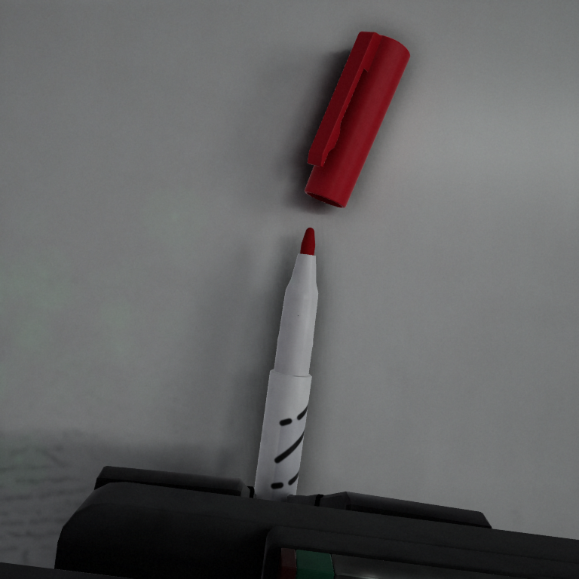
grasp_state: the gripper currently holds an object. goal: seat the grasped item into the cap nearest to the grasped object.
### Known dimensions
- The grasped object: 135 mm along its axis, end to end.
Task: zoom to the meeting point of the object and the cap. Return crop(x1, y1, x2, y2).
crop(190, 110, 420, 340)
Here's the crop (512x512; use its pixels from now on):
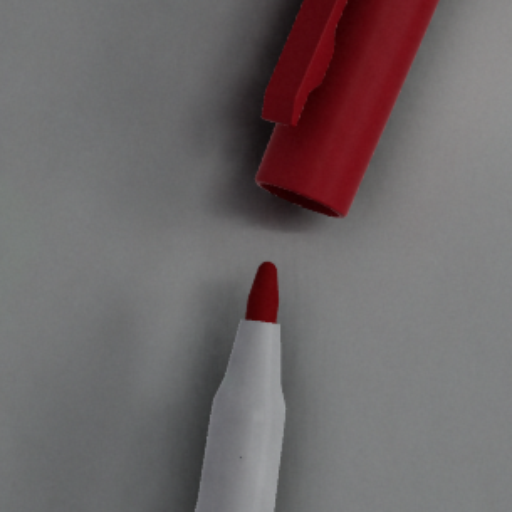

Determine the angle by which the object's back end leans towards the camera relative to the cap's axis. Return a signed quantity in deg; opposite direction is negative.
2
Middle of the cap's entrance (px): [299, 200]
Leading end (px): [268, 261]
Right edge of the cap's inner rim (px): [339, 216]
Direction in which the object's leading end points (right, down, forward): [0.13, -0.99, 0.00]

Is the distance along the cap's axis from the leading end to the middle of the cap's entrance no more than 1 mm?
No
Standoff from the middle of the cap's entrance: 7.7 mm
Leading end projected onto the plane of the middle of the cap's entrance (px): [295, 194]
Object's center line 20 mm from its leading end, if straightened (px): [198, 433]
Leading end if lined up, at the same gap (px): [273, 265]
